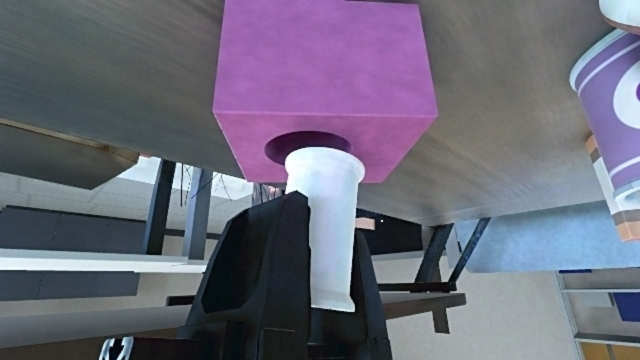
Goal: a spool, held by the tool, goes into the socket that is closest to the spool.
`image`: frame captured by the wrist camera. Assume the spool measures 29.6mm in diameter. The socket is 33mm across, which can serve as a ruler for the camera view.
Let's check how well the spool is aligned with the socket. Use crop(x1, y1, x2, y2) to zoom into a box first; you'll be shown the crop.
crop(220, 90, 430, 300)
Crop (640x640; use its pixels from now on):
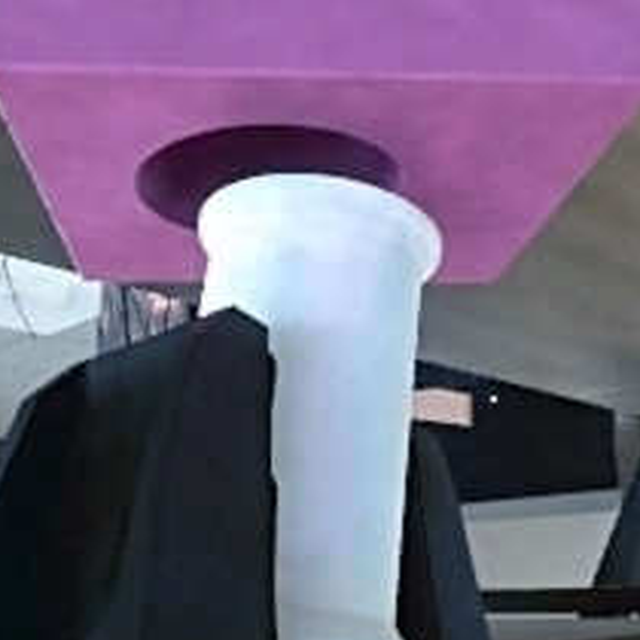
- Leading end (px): (319, 235)
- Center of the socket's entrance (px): (270, 190)
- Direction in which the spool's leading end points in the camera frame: [0.12, -0.90, 0.41]
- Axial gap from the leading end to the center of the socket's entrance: 6 mm
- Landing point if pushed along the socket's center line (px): (318, 192)
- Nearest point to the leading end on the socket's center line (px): (270, 234)

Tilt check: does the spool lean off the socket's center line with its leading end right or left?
Right

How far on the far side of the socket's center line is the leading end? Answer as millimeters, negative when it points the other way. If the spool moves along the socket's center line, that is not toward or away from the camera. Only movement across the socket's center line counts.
1

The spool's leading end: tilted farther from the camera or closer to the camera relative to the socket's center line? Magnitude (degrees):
Farther, 5 degrees
